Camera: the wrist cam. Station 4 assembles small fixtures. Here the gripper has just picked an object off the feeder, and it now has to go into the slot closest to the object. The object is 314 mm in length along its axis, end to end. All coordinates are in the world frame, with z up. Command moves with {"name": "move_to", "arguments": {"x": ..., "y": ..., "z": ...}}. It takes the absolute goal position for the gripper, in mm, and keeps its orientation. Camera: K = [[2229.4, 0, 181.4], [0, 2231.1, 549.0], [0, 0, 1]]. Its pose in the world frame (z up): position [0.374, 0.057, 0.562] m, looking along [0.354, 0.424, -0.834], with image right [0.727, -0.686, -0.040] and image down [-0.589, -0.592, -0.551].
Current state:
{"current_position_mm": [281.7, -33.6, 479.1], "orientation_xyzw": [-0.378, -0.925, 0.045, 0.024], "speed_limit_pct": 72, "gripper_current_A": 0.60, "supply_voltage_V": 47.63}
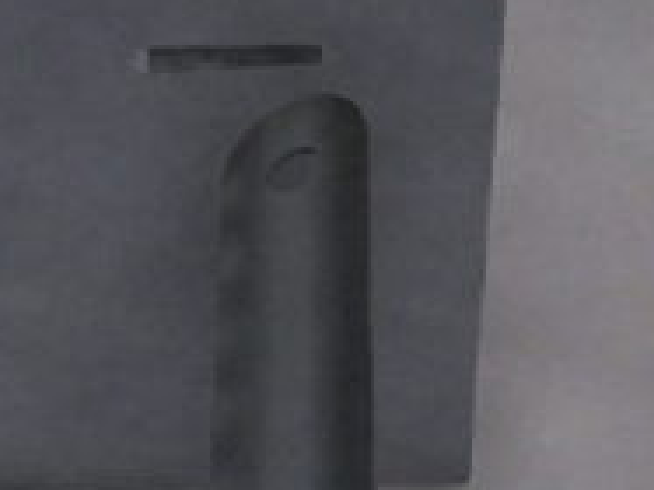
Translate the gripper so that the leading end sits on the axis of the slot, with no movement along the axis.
{"name": "move_to", "arguments": {"x": 278.8, "y": -30.8, "z": 480.9}}
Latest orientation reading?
[-0.378, -0.925, 0.045, 0.024]
